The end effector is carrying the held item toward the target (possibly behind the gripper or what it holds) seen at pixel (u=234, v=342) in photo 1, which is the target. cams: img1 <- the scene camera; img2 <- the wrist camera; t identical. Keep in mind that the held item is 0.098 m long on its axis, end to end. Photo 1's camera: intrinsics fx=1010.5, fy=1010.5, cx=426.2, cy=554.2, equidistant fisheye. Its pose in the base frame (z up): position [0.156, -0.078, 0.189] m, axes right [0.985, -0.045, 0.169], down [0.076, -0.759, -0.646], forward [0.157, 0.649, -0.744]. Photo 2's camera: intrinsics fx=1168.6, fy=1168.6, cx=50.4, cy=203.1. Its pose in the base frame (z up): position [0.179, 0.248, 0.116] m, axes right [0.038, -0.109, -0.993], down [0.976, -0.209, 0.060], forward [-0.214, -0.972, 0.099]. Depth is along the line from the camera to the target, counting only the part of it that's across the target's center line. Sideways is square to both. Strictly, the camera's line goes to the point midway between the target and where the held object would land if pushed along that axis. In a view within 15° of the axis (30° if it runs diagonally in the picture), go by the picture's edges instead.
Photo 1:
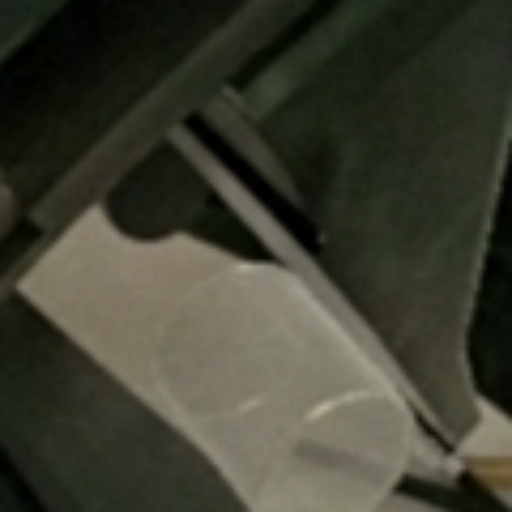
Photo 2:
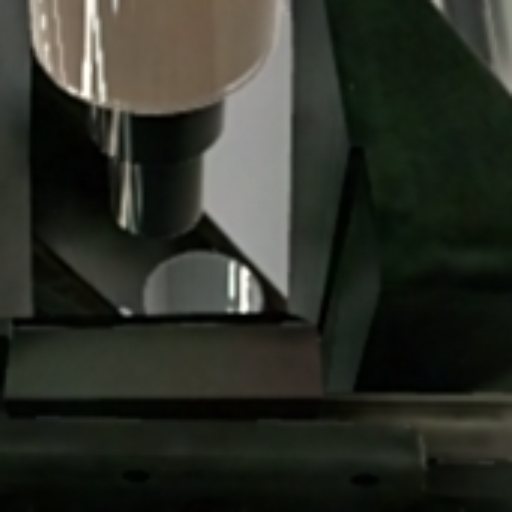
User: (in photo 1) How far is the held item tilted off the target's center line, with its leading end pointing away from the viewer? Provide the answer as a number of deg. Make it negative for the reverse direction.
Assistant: +1

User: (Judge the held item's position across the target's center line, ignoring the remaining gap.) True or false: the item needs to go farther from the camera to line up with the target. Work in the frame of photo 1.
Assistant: True

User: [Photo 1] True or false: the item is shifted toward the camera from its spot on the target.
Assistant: True
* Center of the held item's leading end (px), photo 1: (160, 196)
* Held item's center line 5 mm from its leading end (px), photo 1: (147, 181)
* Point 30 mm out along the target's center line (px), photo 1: (147, 236)
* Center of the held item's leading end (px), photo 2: (157, 208)
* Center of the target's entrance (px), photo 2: (202, 296)
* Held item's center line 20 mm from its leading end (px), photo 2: (156, 124)
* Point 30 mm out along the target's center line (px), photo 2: (207, 188)
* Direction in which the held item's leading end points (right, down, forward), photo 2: [0.07, 0.70, 0.71]
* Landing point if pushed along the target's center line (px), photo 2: (157, 299)
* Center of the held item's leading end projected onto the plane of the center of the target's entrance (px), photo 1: (239, 283)
